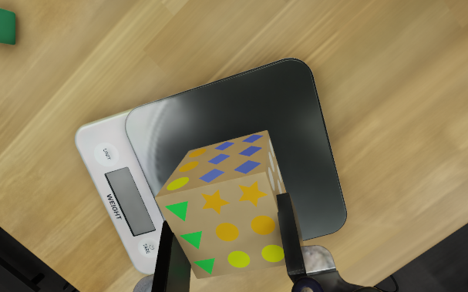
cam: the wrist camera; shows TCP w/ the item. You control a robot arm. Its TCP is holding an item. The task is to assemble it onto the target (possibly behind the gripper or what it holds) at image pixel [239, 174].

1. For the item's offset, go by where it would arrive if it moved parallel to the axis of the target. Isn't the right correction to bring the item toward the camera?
No
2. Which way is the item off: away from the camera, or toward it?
toward
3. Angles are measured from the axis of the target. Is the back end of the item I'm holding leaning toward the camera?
No.
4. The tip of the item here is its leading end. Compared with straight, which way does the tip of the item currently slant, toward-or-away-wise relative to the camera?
Toward the camera
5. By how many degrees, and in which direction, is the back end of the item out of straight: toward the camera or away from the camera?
9.8°, away from the camera
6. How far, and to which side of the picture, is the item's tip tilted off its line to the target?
2.2° to the right
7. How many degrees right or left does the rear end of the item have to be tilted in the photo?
2.2° right.
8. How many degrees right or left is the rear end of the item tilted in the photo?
2.2° left.
